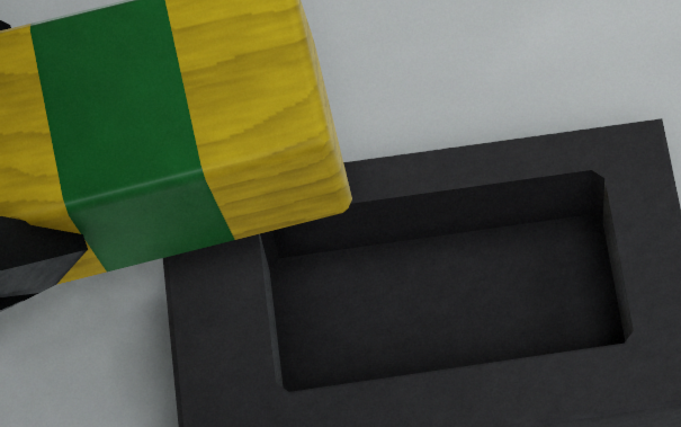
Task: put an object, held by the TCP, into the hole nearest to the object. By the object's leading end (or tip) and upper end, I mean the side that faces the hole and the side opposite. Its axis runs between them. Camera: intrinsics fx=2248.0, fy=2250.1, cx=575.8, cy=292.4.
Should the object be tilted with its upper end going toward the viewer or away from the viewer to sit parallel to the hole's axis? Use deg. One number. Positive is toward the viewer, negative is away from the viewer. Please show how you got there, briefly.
If it were straight, the object would be seen about 30° from end-on
It's seen about 26° from end-on
Its upper end leans 30 - 26 = 4° toward the viewer, so its leading end points away from the viewer
So: -4

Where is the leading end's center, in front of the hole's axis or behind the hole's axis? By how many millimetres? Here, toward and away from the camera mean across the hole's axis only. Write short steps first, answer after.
Leading end at [154, 168], hole at [443, 278]
Gap along the axis ≈ 21.1 mm
Pushed straight in, it lands at [180, 244]
Its miss has a component of 90.4 px away from the viewer
Scale that way ≈ 6.77 px/mm
Offset = 90.4 / 6.77 = 13.4 mm
So: 13.4 mm behind

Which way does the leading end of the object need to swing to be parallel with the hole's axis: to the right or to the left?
left

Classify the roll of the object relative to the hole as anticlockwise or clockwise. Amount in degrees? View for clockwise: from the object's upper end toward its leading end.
5 degrees anticlockwise

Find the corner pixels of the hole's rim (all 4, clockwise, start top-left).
[256, 216], [602, 168], [635, 341], [277, 393]

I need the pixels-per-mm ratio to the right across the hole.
7.6

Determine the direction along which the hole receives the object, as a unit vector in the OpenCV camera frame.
[-0.01, 0.42, 0.91]

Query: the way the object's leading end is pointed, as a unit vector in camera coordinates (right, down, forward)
[0.03, 0.33, 0.94]

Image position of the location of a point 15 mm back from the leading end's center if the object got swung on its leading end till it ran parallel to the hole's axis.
[133, 108]

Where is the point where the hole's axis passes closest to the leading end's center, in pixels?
[436, 205]
